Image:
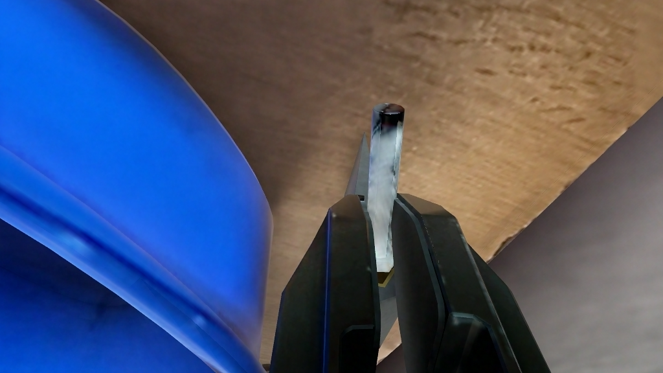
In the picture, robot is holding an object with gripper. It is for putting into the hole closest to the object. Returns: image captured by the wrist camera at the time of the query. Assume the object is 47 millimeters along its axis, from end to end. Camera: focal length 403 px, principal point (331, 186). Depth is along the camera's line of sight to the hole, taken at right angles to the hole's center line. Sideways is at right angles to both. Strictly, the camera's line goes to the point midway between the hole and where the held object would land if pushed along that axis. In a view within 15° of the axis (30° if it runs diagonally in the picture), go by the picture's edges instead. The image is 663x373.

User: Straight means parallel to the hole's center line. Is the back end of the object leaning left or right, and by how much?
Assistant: Left, 15°

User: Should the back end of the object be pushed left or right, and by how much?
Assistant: Right, 15°

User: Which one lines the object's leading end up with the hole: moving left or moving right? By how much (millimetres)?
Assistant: Left, 2.1 mm

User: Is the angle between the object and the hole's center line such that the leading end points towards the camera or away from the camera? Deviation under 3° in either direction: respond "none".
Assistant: Towards

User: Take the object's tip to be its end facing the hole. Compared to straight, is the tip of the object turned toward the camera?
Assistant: Yes

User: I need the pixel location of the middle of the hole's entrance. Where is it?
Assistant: (368, 262)

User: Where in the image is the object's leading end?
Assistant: (377, 260)

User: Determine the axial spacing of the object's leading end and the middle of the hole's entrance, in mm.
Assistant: 1.8 mm

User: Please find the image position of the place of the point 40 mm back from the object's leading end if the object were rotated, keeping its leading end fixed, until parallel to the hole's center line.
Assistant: (426, 151)

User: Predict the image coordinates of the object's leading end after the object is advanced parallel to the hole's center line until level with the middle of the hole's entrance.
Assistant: (375, 264)

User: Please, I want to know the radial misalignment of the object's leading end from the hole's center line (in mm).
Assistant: 2.2 mm
